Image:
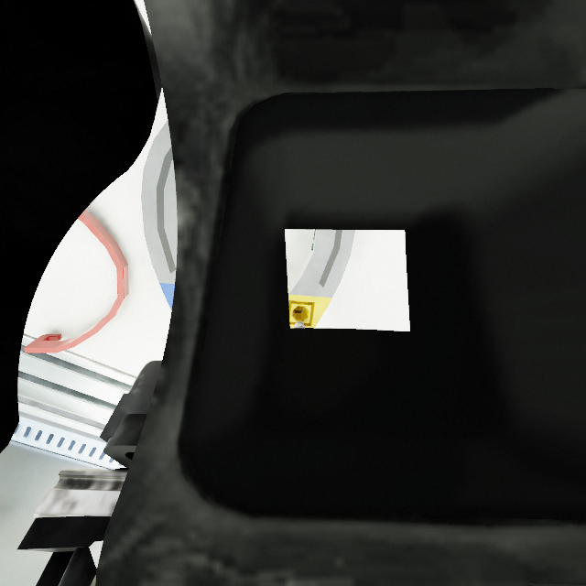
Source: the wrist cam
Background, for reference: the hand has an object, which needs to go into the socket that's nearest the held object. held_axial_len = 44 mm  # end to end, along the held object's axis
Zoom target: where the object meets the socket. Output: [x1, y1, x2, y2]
[240, 250, 340, 350]
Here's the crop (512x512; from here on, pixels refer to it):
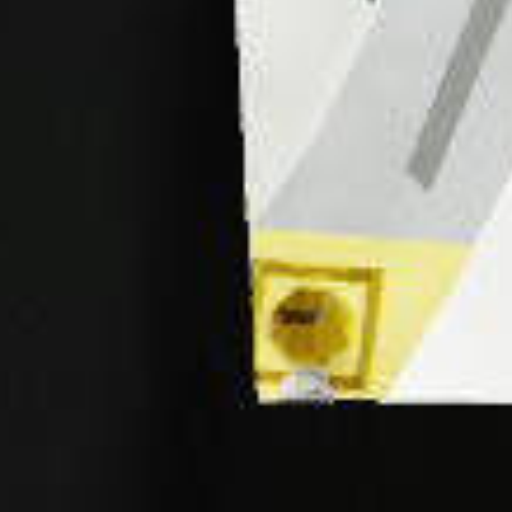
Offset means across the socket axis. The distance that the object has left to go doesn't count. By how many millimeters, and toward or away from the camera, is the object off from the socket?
4.5 mm away from the camera.
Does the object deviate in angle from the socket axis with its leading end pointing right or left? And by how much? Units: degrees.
Unclear from this view: somewhere between 17 degrees left and 14 degrees right. A closer look or another angle would help.
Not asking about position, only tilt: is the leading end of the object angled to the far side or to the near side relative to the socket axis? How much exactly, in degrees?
Can't tell exactly from this view: probably between 25 degrees to the near side and 8 degrees to the far side. A closer look or another angle would help.
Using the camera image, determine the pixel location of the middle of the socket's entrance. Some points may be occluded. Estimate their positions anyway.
(310, 327)
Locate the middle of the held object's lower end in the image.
(303, 377)
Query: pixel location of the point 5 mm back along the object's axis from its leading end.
(304, 397)
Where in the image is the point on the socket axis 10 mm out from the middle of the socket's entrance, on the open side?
(317, 354)
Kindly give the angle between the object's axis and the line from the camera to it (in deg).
34 degrees
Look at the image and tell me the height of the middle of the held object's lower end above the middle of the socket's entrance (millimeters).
7.3 mm
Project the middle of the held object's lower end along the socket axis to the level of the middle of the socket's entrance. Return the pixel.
(299, 357)
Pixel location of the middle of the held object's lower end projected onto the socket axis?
(315, 346)
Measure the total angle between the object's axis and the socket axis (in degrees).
9 degrees
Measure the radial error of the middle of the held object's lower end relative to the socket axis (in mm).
5.2 mm
